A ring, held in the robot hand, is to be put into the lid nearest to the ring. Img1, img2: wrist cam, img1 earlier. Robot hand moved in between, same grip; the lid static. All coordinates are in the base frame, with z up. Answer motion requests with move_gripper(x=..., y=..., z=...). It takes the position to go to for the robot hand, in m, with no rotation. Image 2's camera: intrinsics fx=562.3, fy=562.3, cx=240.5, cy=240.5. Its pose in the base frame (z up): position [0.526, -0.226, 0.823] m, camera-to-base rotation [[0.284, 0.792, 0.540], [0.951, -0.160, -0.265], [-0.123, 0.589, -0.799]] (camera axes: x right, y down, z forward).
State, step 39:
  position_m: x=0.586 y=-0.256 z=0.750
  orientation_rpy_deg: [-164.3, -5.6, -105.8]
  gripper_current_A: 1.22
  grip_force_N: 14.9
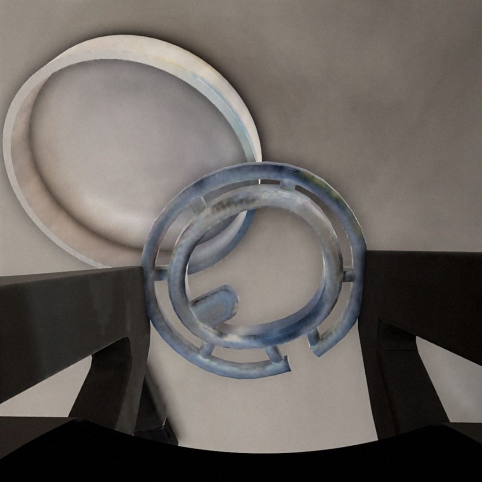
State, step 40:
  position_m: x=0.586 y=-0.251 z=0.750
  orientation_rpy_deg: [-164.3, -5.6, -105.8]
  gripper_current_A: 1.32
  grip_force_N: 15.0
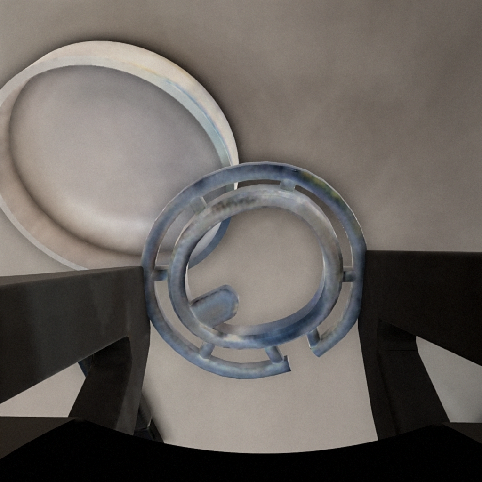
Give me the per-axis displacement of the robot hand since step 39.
x=0.000 y=0.005 z=0.000
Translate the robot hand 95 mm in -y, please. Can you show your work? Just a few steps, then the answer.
Now at x=0.586 y=-0.251 z=0.750
Move by x=0.000 y=-0.095 z=0.000
x: 0.586 + 0.000 = 0.586
y: -0.251 - 0.095 = -0.346
z: 0.750 + 0.000 = 0.750
Final answer: move_gripper(x=0.586, y=-0.346, z=0.750)
